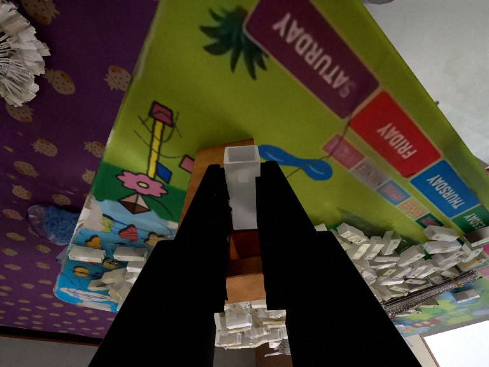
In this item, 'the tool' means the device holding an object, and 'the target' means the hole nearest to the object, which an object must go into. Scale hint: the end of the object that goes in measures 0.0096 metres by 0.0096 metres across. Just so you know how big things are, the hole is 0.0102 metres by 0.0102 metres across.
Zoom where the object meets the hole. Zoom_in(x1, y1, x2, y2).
zoom_in(160, 110, 330, 280)
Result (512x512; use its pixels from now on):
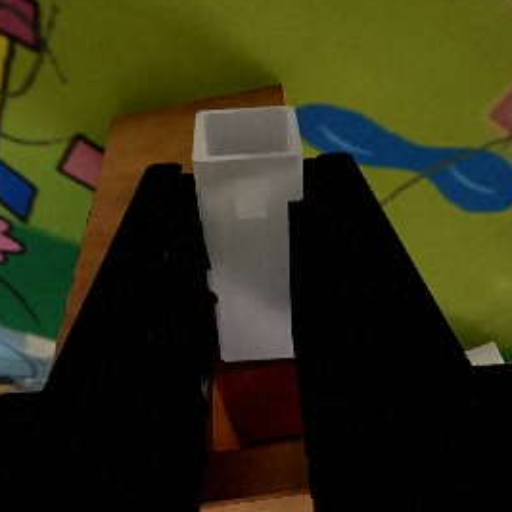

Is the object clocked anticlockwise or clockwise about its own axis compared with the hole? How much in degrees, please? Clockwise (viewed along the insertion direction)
0.0 deg

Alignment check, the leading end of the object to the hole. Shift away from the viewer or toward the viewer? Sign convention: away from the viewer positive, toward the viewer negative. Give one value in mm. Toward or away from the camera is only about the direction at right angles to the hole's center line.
-5

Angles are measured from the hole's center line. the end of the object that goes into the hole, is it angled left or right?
left

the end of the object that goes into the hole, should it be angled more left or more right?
right

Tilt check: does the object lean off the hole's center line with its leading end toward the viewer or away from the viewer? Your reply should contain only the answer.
Toward

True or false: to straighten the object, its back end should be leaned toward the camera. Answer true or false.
true

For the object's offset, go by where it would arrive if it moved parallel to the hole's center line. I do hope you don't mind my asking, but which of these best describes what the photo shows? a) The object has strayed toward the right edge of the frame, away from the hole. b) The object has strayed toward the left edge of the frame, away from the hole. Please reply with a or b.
a

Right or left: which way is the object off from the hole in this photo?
It's off to the right.

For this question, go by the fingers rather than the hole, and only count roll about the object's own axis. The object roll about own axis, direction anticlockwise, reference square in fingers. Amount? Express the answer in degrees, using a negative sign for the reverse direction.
0.4
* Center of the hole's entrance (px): [255, 405]
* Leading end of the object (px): [259, 330]
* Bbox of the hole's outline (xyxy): [212, 362, 303, 452]
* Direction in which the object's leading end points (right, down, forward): [0.05, 0.80, 0.60]
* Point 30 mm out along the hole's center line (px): [188, 207]
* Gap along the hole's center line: 6 mm
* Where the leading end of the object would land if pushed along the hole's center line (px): [268, 362]
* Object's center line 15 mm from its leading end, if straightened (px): [231, 235]
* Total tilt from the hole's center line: 9.0 deg
